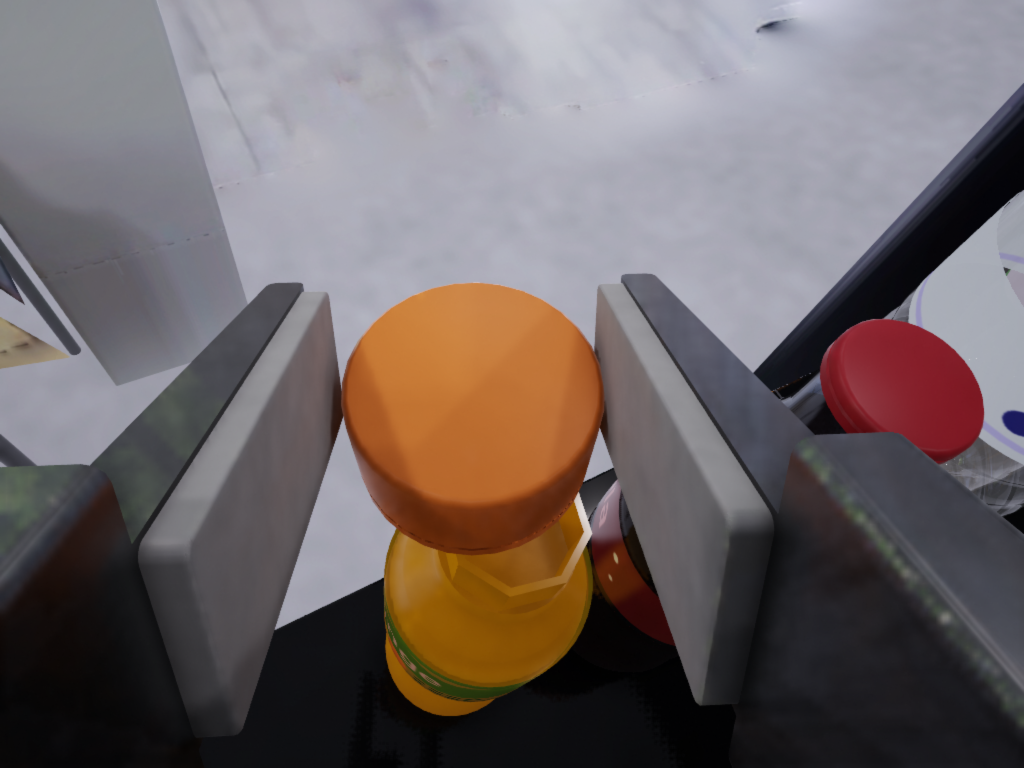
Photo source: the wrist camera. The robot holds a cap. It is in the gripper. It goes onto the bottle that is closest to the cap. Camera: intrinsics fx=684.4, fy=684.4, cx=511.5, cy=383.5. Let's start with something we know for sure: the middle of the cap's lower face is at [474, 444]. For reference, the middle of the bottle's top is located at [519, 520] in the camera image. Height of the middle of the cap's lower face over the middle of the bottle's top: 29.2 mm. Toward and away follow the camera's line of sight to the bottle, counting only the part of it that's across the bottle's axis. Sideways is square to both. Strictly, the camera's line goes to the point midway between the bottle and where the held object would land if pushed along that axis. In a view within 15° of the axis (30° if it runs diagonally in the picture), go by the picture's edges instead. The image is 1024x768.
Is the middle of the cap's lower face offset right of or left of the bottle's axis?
left

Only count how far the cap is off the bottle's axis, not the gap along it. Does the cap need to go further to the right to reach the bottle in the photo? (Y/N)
Y

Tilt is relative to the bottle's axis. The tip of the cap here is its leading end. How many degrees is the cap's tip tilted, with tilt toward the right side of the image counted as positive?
7°

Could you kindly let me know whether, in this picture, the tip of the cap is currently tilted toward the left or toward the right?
The tip is tilted toward the right.

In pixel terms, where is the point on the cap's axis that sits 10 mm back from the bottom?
[474, 410]

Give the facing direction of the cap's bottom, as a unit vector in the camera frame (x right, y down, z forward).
[-0.04, 0.51, 0.86]

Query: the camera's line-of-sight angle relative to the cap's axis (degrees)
25

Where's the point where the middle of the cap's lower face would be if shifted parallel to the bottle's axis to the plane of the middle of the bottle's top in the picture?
[456, 510]

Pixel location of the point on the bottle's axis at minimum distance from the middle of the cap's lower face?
[553, 458]

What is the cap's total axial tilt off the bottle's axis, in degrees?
7
